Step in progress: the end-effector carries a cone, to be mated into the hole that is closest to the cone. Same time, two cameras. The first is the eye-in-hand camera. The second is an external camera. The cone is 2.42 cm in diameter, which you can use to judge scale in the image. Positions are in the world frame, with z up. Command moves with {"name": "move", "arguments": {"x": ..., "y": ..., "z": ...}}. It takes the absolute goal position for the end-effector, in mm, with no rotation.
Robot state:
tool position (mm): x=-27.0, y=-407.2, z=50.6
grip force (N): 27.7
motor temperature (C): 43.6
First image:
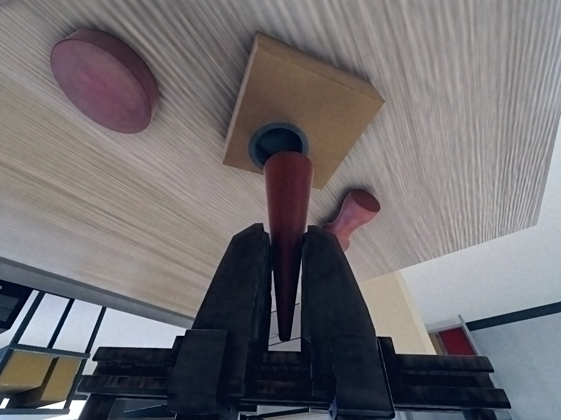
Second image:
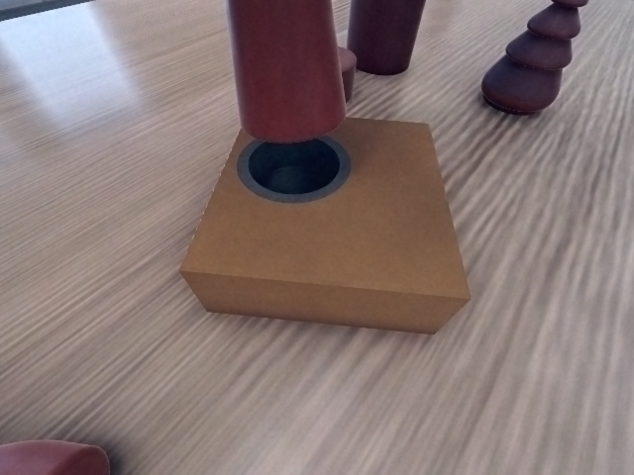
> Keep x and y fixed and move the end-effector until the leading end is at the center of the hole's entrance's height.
{"name": "move", "arguments": {"x": -27.0, "y": -407.2, "z": 34.4}}
